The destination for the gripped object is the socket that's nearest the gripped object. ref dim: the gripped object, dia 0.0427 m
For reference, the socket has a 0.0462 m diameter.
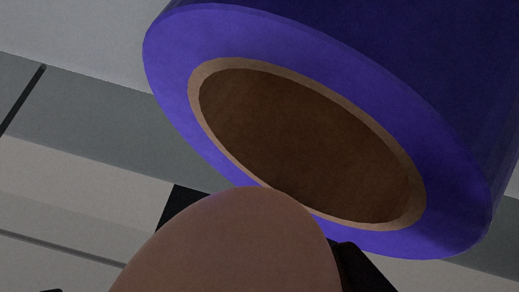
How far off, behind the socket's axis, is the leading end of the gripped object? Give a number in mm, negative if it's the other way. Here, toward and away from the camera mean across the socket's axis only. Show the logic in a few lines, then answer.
Leading end at (277, 193), socket at (299, 153)
Gap along the axis ≈ 9.4 mm
Pushed straight in, it lands at (300, 155)
Its miss has a component of 1.4 px away from the viewer
Scale that way ≈ 2.2 px/mm
Offset = 1.4 / 2.2 = 0.6 mm
Final answer: 0.6
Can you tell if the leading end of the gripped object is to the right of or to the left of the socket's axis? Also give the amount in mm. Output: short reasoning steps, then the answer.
Leading end at (277, 193), socket at (299, 153)
Gap along the axis ≈ 9.4 mm
Pushed straight in, it lands at (300, 155)
Its miss has a component of 2.9 px to the right
Scale that way ≈ 5.13 px/mm
Offset = 2.9 / 5.13 = 0.6 mm
Final answer: 0.6 mm right
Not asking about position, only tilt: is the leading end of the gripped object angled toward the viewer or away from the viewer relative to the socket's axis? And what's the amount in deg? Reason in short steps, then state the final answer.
If it were straight, the gripped object would be seen about 69° from end-on
It's seen about 72° from end-on
Its rear end leans 72 - 69 = 3° away from the viewer, so its leading end points toward the viewer
Final answer: 3 degrees toward
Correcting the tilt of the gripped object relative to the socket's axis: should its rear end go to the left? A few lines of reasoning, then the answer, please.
Leading end at (277, 193)
10 mm back along its center line: (258, 242)
If it were straight, that would be at (250, 237)
The difference has a component of 9.5 px to the right
At about 5.48 px/mm, that's 9.5 / 5.48 = 1.7 mm
Its rear end leans asin(1.7 / 10) = 10° that way, so its leading end points to the left
Final answer: Yes
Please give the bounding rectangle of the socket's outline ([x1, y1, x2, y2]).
[199, 68, 411, 223]
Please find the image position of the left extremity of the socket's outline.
(198, 91)
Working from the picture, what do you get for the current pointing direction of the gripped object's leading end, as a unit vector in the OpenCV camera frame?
[0.35, -0.86, 0.37]
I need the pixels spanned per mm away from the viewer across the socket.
2.2
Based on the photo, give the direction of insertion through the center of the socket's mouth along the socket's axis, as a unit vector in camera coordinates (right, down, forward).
[0.50, -0.76, 0.41]
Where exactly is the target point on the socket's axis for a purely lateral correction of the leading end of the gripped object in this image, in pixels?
(275, 191)
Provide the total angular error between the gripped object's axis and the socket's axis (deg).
10
